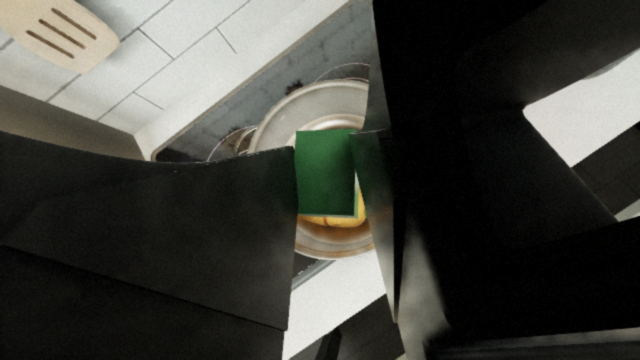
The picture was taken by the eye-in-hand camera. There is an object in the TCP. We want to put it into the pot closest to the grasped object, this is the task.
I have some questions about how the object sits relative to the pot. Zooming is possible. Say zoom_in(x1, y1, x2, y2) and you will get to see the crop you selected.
zoom_in(150, 0, 510, 360)
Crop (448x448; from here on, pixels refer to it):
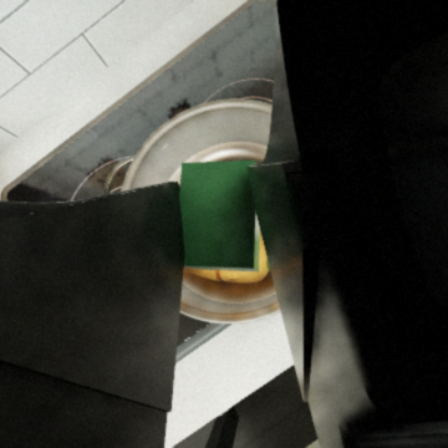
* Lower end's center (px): [230, 230]
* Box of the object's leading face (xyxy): [200, 192, 260, 271]
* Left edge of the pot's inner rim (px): [123, 208]
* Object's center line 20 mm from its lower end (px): [224, 222]
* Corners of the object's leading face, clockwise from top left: [204, 192], [260, 192], [259, 271], [200, 269]
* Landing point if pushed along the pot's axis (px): [234, 235]
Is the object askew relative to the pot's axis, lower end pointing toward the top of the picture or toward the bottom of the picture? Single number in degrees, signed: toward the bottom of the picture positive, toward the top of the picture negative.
1
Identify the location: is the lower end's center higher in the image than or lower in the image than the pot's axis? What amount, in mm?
17 mm lower
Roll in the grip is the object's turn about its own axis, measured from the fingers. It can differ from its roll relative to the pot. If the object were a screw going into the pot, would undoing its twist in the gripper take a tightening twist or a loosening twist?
It would take a loosening twist of 11 degrees.
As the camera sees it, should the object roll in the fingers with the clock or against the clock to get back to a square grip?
against the clock
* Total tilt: 1°
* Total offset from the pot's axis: 18 mm
